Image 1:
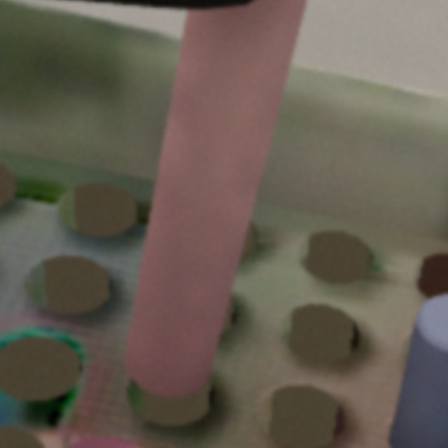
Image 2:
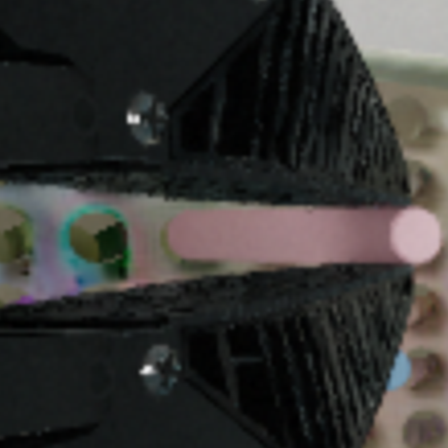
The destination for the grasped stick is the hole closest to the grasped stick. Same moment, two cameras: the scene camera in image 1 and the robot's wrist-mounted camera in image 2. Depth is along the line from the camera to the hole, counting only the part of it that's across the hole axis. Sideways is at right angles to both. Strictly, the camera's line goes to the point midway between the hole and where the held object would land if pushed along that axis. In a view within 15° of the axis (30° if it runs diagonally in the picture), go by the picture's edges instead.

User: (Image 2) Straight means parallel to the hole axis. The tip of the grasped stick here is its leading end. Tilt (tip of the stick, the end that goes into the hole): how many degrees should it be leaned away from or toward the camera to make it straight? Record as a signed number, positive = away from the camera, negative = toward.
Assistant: 4.3°

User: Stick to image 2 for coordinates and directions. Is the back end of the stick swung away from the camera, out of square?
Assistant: Yes

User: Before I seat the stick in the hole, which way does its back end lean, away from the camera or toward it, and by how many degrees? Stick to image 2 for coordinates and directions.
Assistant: Away from the camera, by 4.3 degrees.

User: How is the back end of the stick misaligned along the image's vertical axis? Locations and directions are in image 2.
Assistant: Tilted down

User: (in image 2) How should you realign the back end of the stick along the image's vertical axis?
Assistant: Tilt it up

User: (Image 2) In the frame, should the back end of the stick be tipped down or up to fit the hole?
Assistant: up
